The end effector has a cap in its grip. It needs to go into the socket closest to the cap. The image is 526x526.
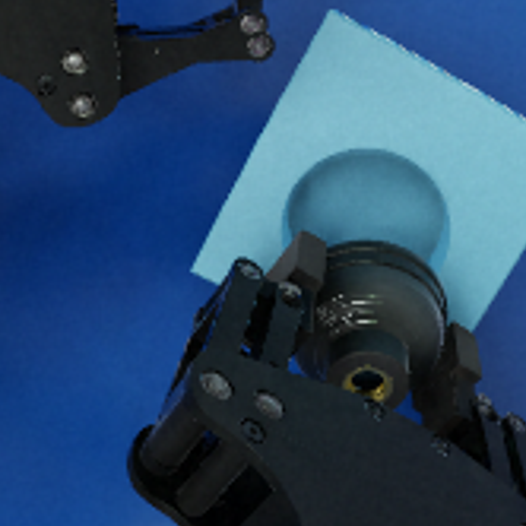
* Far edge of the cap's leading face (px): (364, 371)
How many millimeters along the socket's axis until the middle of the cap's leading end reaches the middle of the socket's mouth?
Hard to tell when looking along the axis: about 0 to 10 mm. A look from the side would help.
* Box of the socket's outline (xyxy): [281, 148, 450, 312]
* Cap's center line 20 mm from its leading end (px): (366, 356)
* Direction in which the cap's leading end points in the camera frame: [-0.06, -0.52, 0.85]
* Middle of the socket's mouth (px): (365, 232)
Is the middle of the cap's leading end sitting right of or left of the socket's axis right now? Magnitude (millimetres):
Right, 0.3 mm
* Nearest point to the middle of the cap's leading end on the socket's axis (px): (365, 237)
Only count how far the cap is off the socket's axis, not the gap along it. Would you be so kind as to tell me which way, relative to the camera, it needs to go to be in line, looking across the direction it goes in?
Toward the camera
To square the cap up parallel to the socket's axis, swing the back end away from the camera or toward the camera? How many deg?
Toward, 15°
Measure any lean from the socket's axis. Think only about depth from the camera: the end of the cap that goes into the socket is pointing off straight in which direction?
Toward the camera
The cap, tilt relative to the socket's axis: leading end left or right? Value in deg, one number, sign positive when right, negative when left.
-1
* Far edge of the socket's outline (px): (364, 312)
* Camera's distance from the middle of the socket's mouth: 21.7 cm
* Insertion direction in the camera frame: [-0.06, -0.29, 0.96]
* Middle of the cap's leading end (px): (365, 308)
